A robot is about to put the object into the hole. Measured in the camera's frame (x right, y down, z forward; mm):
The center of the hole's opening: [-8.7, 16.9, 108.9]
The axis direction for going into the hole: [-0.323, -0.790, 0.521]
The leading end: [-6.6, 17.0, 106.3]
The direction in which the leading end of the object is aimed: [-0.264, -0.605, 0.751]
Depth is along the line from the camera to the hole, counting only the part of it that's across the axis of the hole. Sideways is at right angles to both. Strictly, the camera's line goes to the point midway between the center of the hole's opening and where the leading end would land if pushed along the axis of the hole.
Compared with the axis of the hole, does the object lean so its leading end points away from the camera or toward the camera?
Away
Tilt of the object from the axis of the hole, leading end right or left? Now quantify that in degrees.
1° right
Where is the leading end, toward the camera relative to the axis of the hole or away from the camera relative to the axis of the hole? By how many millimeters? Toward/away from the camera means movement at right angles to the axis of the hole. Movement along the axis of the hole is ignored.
2.0 mm toward
